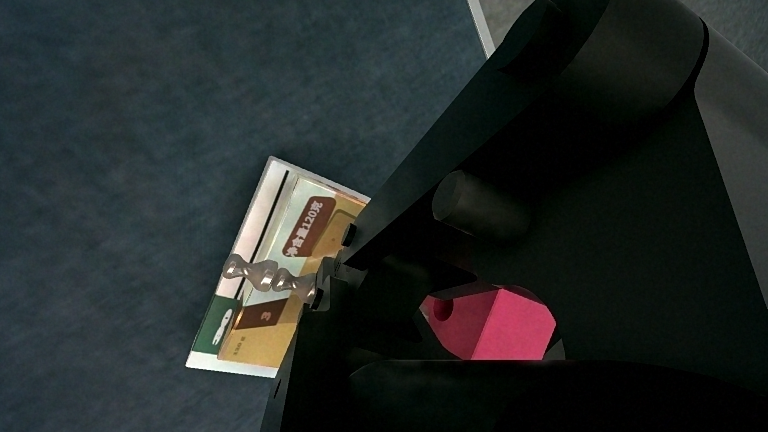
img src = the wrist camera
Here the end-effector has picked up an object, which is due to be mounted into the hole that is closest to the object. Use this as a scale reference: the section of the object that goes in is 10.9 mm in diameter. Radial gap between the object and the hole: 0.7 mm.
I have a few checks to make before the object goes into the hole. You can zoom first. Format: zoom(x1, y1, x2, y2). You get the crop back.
zoom(380, 280, 480, 380)
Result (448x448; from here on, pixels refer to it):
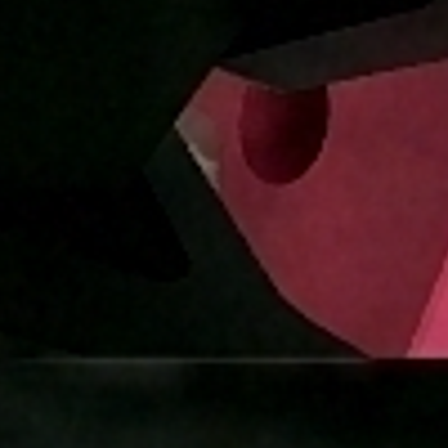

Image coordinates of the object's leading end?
[192, 169]

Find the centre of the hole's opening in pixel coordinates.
[282, 116]

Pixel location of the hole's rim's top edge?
[295, 50]

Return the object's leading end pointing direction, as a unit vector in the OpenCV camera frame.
[0.86, 0.35, 0.38]

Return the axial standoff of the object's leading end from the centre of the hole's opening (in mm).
3 mm

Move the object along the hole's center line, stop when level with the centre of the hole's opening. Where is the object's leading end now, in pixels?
[216, 176]

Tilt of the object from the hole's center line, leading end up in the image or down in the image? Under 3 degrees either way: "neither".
neither

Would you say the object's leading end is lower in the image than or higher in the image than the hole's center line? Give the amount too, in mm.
Lower, 7 mm

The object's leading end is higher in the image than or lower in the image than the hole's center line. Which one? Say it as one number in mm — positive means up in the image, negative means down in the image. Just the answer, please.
-7

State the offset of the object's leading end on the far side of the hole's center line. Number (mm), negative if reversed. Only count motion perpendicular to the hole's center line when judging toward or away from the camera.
8

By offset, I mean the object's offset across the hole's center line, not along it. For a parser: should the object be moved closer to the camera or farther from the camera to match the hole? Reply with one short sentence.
It should be moved closer to the camera.
